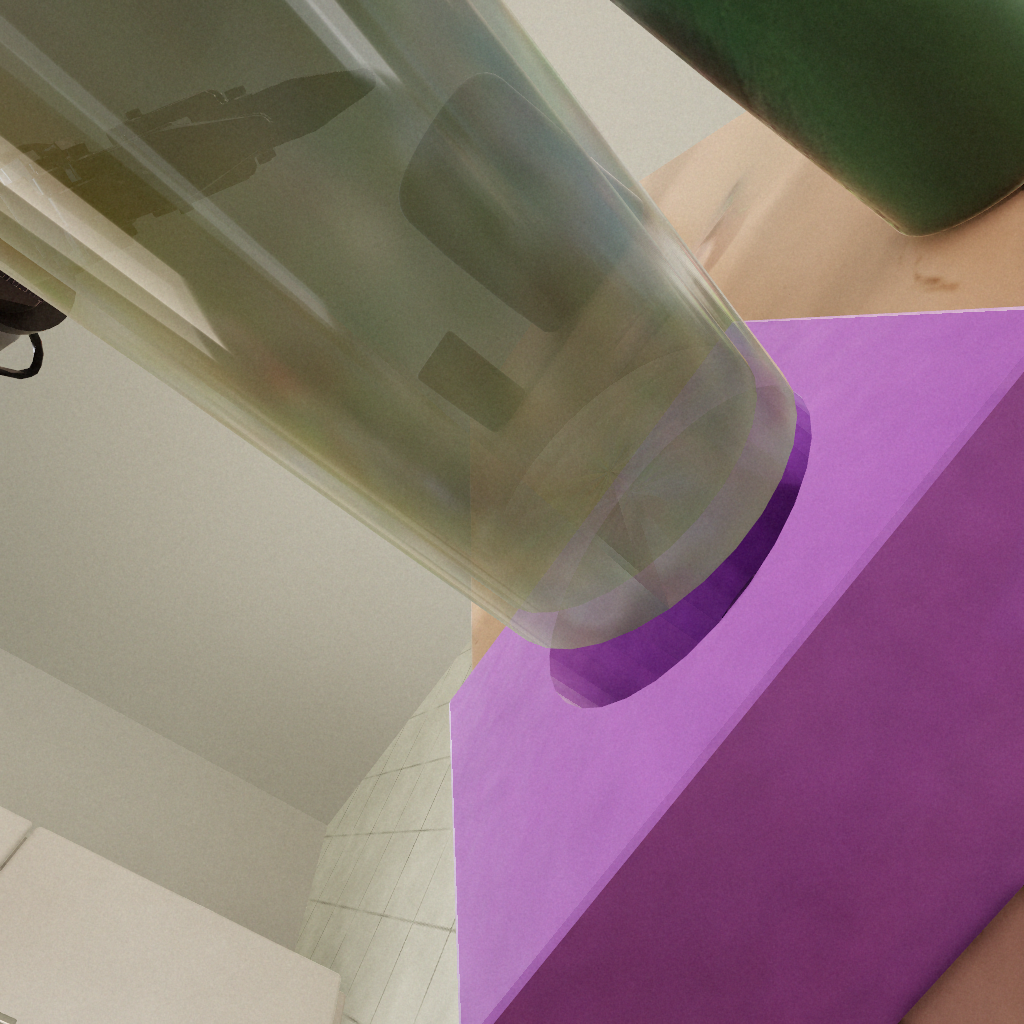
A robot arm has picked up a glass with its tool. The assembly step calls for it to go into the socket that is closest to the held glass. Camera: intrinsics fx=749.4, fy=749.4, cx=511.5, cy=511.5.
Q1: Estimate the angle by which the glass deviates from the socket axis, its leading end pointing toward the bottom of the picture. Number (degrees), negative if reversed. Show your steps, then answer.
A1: Leading end at x=630, y=492
50 mm back along its center line: x=414, y=283
If it were straight, that would be at x=386, y=316
The difference has a component of 39.8 px toward the top of the picture
At about 6.66 px/mm, that's 39.8 / 6.66 = 6.0 mm
Its tail end leans asin(6.0 / 50) = 7° that way, so its leading end points toward the bottom of the picture
Final answer: 7

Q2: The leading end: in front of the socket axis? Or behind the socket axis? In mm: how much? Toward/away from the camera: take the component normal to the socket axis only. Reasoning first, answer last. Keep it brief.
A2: Leading end at x=630, y=492, socket at x=662, y=539
Gap along the axis ≈ 11.0 mm
Pushed straight in, it lands at x=678, y=527
Its miss has a component of 5.4 px toward the viewer
Scale that way ≈ 2.22 px/mm
Offset = 5.4 / 2.22 = 2.4 mm
Final answer: 2.4 mm in front

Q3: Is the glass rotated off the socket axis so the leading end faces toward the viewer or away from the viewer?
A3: Away

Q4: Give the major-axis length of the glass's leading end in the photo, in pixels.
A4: 370

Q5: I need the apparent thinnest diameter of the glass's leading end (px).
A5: 189

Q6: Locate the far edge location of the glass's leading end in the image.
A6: x=570, y=446

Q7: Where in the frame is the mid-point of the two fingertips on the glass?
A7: x=195, y=126

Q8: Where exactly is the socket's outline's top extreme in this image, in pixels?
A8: x=777, y=385

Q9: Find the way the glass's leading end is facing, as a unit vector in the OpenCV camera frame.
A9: [0.69, 0.59, 0.41]

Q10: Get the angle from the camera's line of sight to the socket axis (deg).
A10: 67
